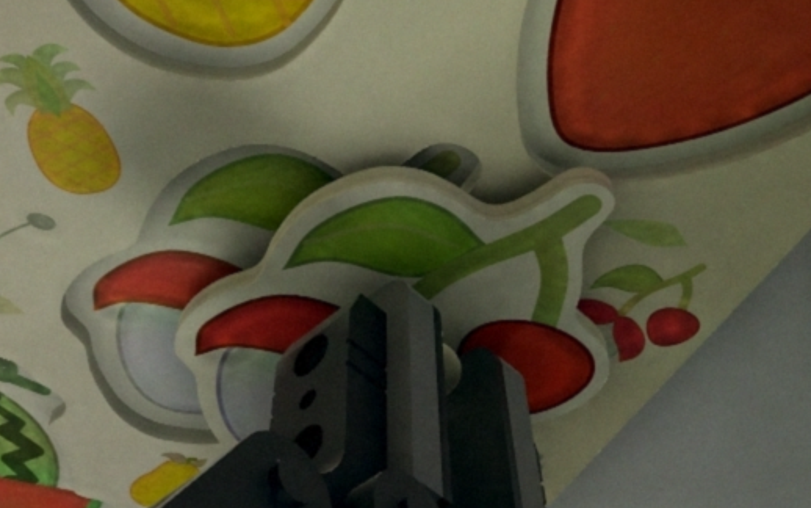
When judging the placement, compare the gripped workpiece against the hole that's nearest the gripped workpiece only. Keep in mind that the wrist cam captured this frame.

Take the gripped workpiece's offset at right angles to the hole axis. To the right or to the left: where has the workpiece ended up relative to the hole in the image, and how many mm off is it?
To the right, 18.0 mm

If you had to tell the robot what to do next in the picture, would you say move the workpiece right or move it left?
I'd say move it left.

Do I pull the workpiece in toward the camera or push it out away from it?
Push it out away from the camera, 1.1 mm.

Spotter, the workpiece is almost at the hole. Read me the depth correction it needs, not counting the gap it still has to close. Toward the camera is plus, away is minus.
-1.1 mm
